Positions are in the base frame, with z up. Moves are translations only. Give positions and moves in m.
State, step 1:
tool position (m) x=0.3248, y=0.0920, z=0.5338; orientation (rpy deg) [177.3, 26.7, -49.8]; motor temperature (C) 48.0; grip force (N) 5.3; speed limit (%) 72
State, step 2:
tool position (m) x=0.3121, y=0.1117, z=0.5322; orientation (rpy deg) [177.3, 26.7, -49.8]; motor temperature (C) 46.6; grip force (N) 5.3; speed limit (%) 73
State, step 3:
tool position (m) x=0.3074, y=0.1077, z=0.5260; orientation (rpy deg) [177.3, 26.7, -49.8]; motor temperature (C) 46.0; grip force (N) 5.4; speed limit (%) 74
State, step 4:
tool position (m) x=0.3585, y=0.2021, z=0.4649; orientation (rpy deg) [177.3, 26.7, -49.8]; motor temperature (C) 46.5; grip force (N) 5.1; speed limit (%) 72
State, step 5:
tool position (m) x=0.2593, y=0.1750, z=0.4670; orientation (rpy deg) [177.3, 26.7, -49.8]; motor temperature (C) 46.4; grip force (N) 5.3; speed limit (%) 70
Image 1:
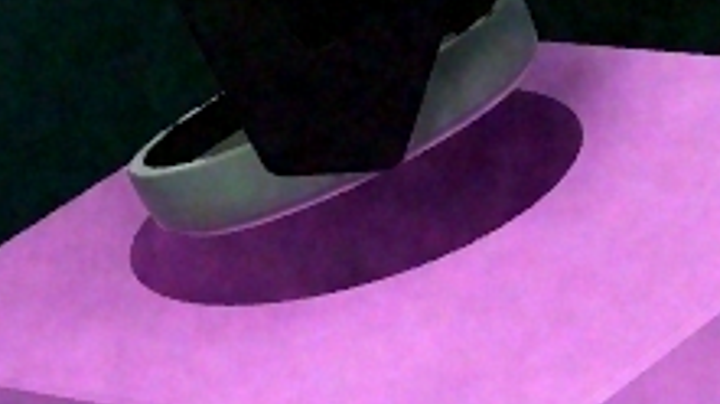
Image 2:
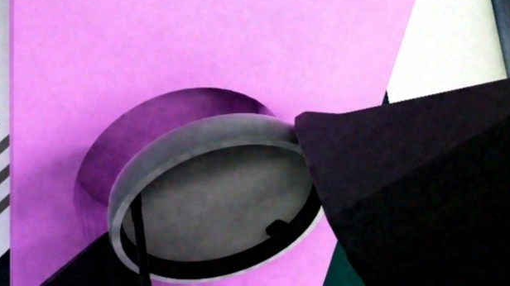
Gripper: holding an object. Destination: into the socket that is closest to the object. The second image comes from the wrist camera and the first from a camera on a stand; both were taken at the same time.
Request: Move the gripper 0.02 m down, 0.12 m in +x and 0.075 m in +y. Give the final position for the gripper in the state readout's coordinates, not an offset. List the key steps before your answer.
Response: Now at x=0.2593, y=0.1750, z=0.4670
Move by x=0.1200, y=0.0750, z=-0.0200
x: 0.2593 + 0.1200 = 0.3793
y: 0.1750 + 0.0750 = 0.2500
z: 0.4670 - 0.0200 = 0.4470
So: x=0.3793, y=0.2500, z=0.4470

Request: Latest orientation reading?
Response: [177.3, 26.7, -49.8]

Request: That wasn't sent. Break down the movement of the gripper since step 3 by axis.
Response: x=-0.0481, y=0.0673, z=-0.0590
